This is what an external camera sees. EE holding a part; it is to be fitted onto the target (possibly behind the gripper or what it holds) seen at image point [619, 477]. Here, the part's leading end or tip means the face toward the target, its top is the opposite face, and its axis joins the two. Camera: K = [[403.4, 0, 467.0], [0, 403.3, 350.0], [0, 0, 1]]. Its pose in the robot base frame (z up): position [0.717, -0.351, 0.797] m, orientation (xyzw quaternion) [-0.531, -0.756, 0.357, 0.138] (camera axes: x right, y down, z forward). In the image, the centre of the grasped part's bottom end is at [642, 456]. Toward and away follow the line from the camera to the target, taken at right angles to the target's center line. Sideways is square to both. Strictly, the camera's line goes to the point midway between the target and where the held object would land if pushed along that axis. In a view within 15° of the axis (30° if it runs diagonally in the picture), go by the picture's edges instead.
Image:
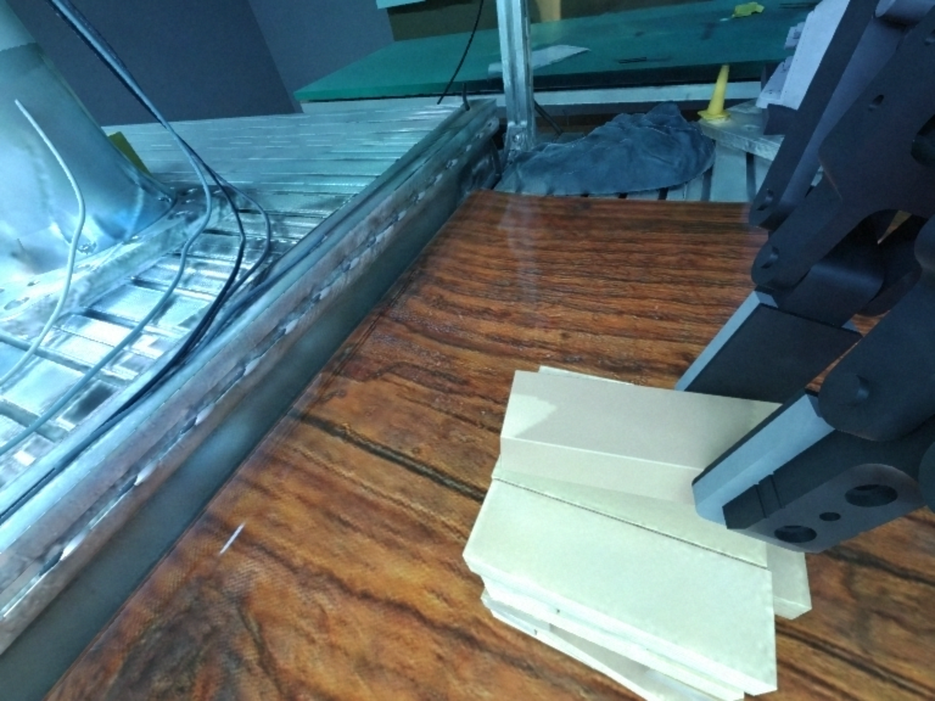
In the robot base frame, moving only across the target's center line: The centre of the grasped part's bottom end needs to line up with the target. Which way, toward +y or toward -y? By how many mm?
-y, 4.7 mm
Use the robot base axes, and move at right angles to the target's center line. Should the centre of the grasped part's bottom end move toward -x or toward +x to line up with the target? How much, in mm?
+x, 0.8 mm
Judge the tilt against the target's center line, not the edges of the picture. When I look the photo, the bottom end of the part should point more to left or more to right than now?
right
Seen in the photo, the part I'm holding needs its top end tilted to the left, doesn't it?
Yes
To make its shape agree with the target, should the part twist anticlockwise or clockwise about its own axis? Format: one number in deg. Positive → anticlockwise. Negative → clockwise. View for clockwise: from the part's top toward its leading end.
-10
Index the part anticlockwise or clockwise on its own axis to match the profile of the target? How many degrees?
Clockwise, 10°
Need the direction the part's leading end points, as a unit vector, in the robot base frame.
[0.12, -0.06, -0.99]
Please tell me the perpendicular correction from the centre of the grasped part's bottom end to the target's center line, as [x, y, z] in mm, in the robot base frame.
[0.8, -4.7, 0.0]
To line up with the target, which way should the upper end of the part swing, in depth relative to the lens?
Toward the lens
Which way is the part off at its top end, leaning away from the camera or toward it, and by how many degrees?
Away from the camera, 7°
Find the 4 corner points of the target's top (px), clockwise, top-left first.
[515, 413], [766, 478], [769, 569], [489, 476]
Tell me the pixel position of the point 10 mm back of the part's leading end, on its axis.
[651, 433]
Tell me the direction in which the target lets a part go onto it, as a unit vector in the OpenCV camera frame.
[0.17, 0.69, 0.71]
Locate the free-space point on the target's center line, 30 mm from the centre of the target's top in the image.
[631, 421]
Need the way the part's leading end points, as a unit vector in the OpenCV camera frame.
[0.06, 0.76, 0.65]
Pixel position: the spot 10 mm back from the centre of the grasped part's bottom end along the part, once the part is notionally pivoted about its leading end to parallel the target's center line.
[648, 436]
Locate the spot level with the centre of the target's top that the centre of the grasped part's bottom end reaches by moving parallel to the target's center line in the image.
[636, 480]
